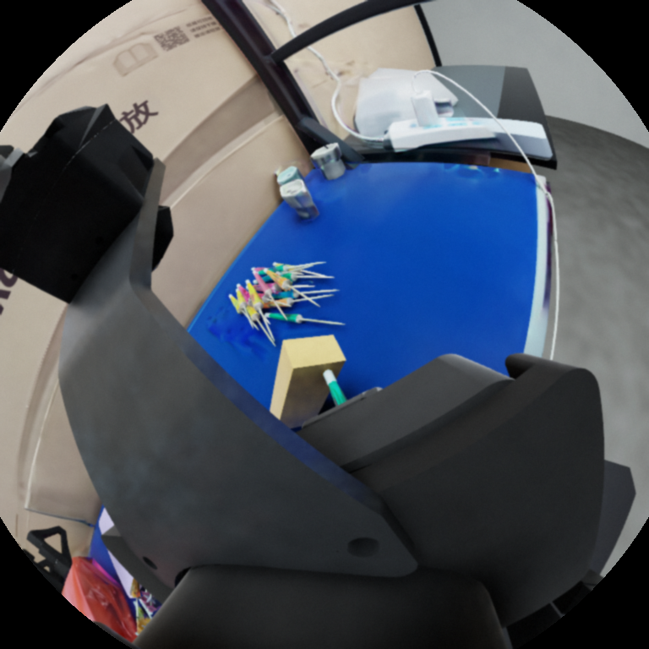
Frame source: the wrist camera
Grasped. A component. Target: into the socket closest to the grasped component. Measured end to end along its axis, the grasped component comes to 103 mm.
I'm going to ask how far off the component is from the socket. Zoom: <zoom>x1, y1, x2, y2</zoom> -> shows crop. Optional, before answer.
<zoom>280, 330, 380, 430</zoom>
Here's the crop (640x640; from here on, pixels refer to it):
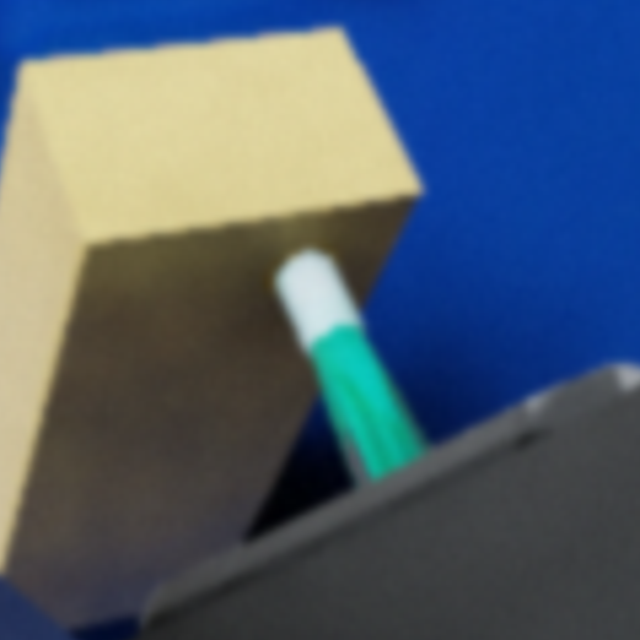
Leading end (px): x=299, y=262
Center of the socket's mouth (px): x=300, y=271
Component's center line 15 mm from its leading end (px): x=366, y=409
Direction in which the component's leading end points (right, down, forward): [-0.37, -0.73, 0.58]
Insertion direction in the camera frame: [-0.35, -0.70, 0.62]
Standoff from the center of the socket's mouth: 2 mm
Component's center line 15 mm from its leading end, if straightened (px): x=362, y=406
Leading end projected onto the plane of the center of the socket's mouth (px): x=291, y=245

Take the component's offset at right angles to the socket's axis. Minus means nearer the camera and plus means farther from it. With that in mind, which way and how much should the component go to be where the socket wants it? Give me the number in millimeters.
+5 mm

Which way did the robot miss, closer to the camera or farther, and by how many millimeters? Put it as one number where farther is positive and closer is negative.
-5 mm

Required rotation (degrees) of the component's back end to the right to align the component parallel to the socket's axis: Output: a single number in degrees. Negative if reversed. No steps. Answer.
-1

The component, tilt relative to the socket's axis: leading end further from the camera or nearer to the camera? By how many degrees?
Nearer, 3°
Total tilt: 3°
